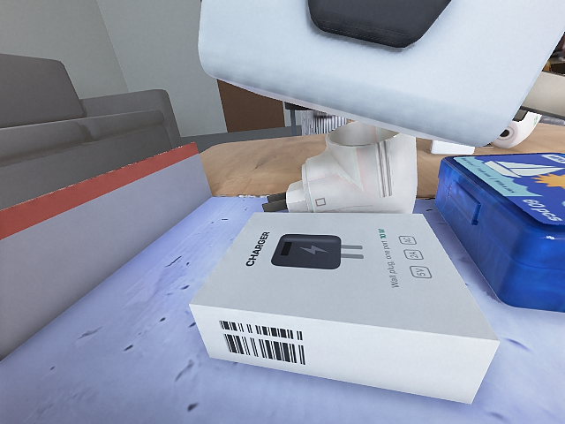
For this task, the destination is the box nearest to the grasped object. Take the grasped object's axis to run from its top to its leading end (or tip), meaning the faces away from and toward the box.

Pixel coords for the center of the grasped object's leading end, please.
[335, 113]

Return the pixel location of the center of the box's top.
[327, 250]

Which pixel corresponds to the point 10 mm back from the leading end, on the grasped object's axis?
[350, 63]

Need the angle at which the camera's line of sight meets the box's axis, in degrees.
53.6°

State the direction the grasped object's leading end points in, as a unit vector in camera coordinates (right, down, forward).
[-0.24, 0.89, 0.39]

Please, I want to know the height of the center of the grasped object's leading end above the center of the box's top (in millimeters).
43.7 mm

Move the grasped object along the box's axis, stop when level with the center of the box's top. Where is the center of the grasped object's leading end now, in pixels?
[336, 263]

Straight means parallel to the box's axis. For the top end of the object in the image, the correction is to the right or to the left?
left

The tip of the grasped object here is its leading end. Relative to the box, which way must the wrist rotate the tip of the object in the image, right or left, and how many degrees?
Right, 19.4 degrees

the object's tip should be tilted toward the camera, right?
no

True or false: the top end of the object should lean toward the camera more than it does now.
True

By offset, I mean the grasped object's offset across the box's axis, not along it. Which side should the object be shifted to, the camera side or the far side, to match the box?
The far side, 6.9 mm.

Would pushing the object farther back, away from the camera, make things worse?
No

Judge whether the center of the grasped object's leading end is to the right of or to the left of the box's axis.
right

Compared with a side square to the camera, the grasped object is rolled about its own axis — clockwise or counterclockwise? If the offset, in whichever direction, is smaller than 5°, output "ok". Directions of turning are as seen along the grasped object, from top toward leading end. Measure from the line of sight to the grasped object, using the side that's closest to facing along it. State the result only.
ok
